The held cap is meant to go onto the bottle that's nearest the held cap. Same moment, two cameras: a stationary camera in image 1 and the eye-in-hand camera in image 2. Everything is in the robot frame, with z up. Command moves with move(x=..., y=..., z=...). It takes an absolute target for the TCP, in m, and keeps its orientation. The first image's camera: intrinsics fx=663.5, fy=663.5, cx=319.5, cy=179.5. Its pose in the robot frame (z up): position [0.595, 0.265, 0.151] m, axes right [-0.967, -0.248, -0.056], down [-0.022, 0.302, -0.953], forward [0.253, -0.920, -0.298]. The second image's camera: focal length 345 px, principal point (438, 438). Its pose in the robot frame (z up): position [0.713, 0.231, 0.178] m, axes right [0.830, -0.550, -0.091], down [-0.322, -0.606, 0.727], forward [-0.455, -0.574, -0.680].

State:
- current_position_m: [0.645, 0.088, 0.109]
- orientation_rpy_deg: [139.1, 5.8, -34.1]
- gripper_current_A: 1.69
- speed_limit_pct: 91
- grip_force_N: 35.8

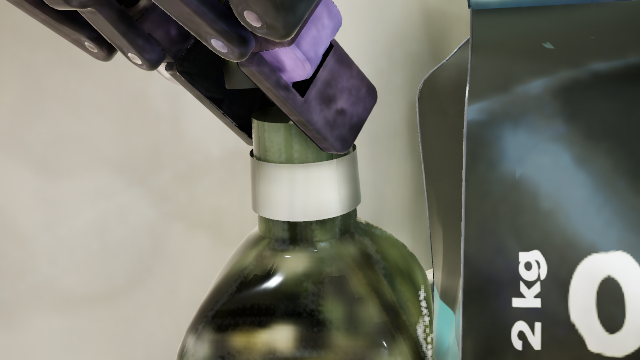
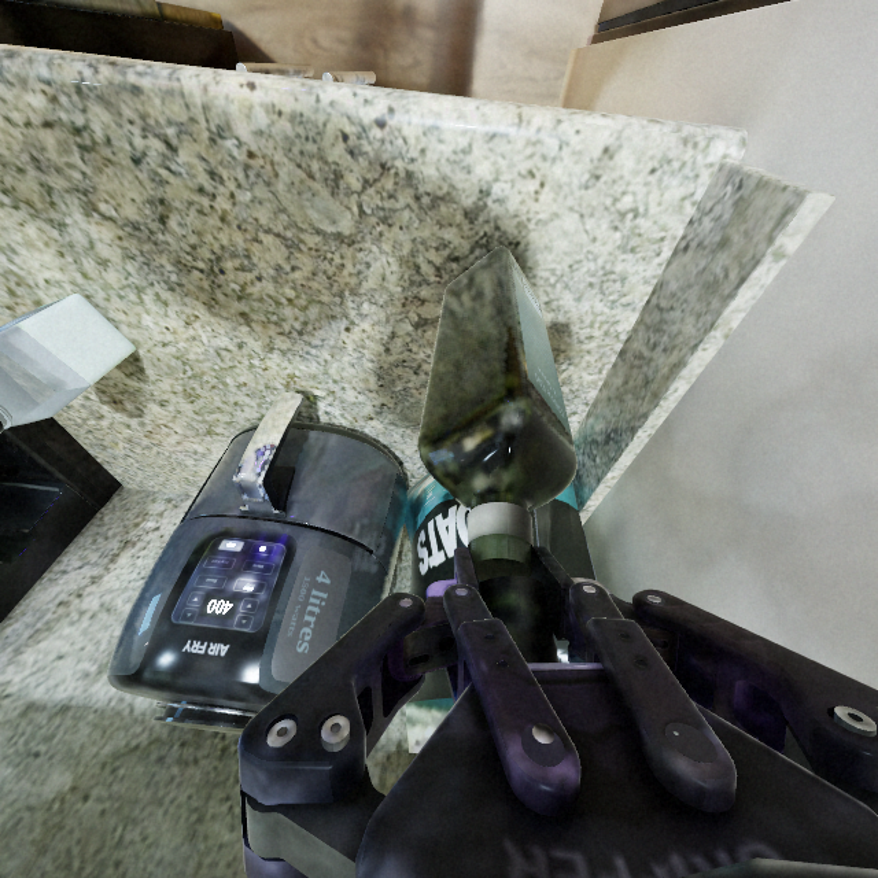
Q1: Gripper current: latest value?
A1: 1.69 A
